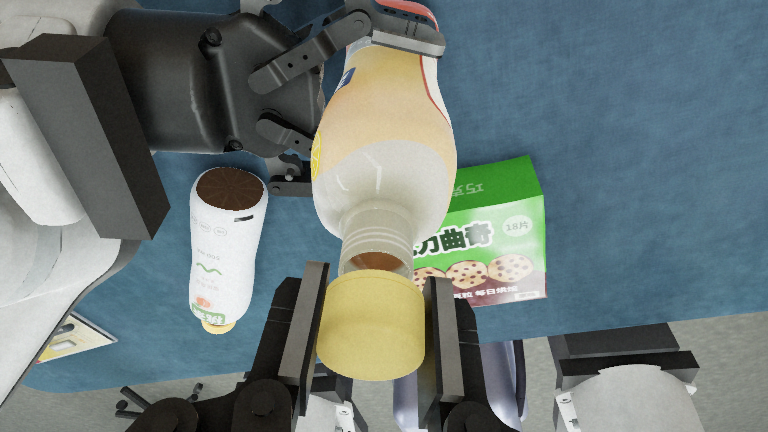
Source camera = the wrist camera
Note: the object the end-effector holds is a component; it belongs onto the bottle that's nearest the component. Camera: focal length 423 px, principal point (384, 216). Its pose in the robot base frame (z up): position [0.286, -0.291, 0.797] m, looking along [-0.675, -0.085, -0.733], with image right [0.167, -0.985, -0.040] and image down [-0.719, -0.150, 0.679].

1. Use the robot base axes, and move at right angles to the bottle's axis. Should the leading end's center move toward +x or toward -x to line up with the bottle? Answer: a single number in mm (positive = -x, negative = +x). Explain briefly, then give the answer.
Move to the right ≈ -0.1 mm, along [0.11, -0.99, 0.00]
Move away from the viewer ≈ 5.0 mm, along [-0.99, -0.11, 0.00]
x: -0.1 × 0.11 + 5.0 × -0.99 = -5.0 mm
Final answer: 5.0
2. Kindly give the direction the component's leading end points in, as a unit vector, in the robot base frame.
[0.00, -0.01, -1.00]
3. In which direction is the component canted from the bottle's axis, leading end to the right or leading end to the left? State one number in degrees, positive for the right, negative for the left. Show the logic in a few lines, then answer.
Leading end at (374, 301)
10 mm back along its center line: (372, 329)
If it were straight, that would be at (372, 329)
The difference has a component of 0.2 px to the left
At about 3.45 px/mm, that's 0.2 / 3.45 = 0.1 mm
Its tail end leans asin(0.1 / 10) = 1° that way, so its leading end points to the right
Final answer: 1
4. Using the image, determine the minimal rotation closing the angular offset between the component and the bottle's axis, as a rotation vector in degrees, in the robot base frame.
[0, 0, 0]
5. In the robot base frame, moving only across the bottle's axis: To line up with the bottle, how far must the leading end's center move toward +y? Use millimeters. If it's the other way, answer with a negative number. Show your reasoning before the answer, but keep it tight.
Move to the right ≈ -0.1 mm, along [0.11, -0.99, 0.00]
Move away from the viewer ≈ 5.0 mm, along [-0.99, -0.11, 0.00]
y: -0.1 × -0.99 + 5.0 × -0.11 = -0.5 mm
Final answer: -0.5
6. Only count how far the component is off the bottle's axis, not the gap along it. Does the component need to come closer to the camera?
No.
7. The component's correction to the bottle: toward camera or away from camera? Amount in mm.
Away from camera, 5.0 mm.
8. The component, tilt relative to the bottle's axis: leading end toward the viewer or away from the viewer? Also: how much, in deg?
0°
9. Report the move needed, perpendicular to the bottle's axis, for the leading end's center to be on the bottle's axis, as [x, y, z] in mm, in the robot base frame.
[-4.9, -0.5, 0.0]
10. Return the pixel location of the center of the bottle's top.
(375, 274)
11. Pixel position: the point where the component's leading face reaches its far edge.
(372, 328)
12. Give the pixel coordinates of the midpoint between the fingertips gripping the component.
(374, 303)
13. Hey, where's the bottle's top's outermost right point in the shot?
(413, 277)
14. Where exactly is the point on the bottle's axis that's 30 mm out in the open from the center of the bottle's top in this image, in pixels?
(370, 356)
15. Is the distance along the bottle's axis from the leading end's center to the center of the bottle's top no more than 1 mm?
No
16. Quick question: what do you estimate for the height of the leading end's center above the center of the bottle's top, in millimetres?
14.4
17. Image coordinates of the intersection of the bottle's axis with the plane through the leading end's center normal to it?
(373, 310)
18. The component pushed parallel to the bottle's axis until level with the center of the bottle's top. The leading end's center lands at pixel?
(376, 265)
